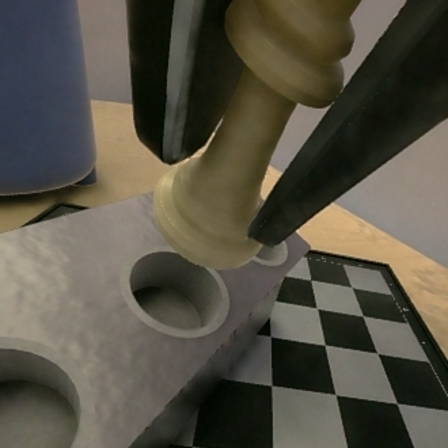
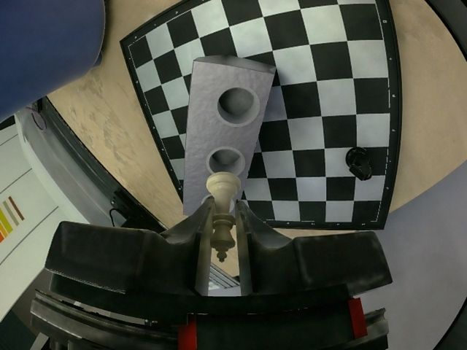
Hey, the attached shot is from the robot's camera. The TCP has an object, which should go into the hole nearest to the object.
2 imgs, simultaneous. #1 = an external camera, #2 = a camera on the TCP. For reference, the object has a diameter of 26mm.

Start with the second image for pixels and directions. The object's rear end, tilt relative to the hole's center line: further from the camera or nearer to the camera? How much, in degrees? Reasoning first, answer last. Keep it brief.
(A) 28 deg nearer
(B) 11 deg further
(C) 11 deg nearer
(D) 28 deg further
If it were straight, the object would be seen about 40° from end-on
It's seen about 51° from end-on
Its rear end leans 51 - 40 = 11° further from the camera, so its leading end points nearer to the camera
Final answer: B
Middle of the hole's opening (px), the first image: [180, 288]
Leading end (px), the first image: [210, 222]
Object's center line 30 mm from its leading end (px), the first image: [276, 75]
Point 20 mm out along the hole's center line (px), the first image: [204, 241]
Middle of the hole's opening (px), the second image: [225, 163]
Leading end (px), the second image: [223, 183]
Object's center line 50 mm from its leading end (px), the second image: [222, 244]
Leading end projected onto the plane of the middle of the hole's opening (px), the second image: [224, 163]
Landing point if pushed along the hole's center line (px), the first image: [176, 286]

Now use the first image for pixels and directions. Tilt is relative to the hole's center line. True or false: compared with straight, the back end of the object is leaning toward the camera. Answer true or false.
true

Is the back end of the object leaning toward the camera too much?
Yes
